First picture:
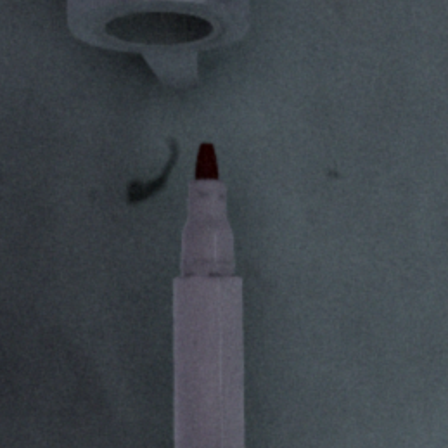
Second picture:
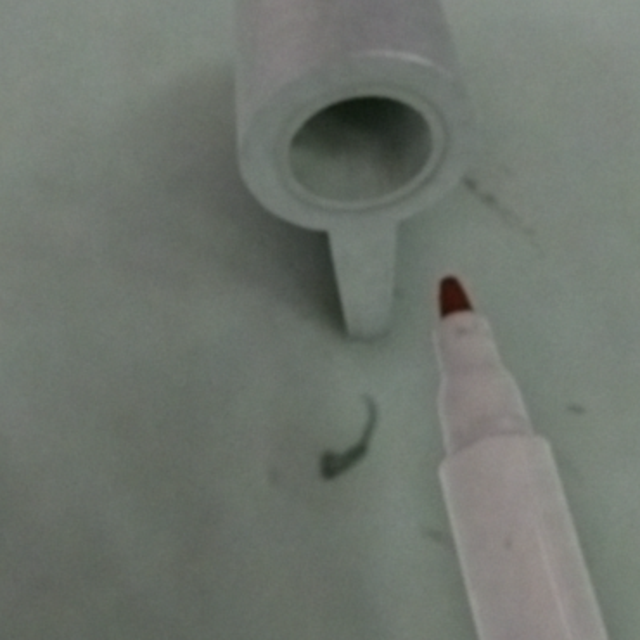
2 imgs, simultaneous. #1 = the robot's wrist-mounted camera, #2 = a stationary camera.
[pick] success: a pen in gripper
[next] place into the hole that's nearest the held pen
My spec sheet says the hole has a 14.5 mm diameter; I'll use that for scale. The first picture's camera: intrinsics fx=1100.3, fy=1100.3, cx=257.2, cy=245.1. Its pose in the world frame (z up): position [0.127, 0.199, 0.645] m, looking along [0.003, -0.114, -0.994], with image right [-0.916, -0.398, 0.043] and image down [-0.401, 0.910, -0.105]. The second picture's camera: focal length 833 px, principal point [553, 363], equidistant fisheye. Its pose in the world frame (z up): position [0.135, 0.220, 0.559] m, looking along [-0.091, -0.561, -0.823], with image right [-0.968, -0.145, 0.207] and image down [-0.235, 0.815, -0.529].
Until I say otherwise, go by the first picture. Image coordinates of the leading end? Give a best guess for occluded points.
[206, 143]
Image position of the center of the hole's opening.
[159, 29]
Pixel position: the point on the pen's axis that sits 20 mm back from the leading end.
[208, 291]
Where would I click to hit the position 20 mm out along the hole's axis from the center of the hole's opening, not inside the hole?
[161, 176]
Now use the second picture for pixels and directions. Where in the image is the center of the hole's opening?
[361, 151]
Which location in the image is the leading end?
[448, 279]
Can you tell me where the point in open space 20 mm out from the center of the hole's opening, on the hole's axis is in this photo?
[394, 315]
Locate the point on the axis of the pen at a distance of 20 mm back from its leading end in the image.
[499, 478]
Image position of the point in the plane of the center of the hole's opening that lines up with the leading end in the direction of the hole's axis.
[418, 164]
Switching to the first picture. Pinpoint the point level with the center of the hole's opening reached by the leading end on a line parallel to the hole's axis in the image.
[204, 34]
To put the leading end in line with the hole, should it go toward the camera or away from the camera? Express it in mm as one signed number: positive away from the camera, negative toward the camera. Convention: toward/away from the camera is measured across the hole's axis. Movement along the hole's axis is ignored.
-2
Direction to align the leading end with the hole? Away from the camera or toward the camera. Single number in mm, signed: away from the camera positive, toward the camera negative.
-2
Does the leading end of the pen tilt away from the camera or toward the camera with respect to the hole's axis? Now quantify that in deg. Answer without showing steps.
0°
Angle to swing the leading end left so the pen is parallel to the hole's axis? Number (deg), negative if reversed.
0
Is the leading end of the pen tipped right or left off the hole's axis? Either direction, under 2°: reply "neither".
neither
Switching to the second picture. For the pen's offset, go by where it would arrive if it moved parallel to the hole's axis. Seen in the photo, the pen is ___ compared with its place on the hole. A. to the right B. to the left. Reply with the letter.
A
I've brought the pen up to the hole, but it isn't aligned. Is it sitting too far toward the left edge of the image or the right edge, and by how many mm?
The right edge, 5 mm
